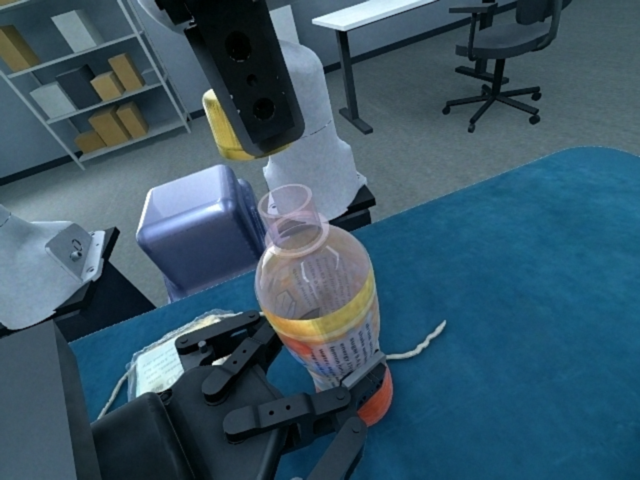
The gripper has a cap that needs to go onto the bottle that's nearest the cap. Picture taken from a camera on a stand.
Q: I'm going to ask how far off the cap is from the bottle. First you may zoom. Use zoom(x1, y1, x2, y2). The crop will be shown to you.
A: zoom(190, 80, 360, 250)
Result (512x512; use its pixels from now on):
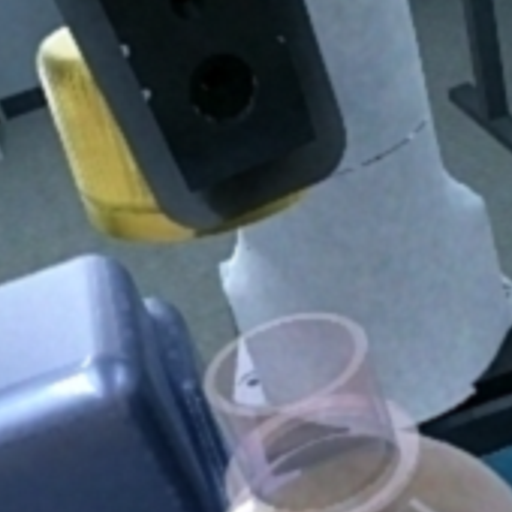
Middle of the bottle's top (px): [284, 360]
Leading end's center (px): [205, 188]
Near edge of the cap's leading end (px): [221, 232]
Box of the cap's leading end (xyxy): [89, 143, 319, 241]
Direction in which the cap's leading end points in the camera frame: [0.13, 0.76, 0.64]
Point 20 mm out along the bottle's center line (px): [238, 240]
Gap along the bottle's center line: 26.7 mm
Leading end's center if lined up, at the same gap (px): [221, 193]
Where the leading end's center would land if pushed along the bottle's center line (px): [269, 352]

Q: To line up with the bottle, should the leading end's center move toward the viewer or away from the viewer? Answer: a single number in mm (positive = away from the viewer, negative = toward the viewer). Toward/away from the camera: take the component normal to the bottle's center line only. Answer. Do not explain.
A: -3.5

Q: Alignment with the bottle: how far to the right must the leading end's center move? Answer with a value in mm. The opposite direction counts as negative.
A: 1.7

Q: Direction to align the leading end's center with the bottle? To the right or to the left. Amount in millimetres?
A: 1.7 mm right

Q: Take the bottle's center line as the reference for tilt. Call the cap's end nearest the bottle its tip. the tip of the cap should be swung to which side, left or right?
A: right

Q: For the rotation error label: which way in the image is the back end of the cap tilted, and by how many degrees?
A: Right, 6°
